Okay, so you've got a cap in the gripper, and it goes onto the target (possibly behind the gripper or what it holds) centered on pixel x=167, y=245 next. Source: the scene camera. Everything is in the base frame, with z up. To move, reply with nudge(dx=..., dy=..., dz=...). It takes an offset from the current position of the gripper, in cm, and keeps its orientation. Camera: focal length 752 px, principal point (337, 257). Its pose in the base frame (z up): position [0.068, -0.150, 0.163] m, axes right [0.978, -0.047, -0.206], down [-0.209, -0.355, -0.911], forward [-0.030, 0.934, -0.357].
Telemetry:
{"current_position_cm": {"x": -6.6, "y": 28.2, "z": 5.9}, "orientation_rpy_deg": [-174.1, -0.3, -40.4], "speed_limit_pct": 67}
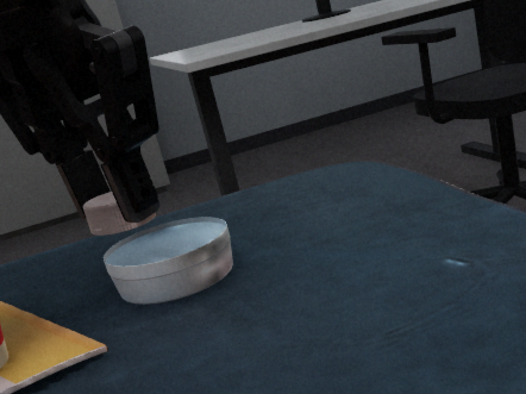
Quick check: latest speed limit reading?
67%
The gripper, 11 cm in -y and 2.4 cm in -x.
nudge(dx=-2.4, dy=-11.0, dz=0.0)
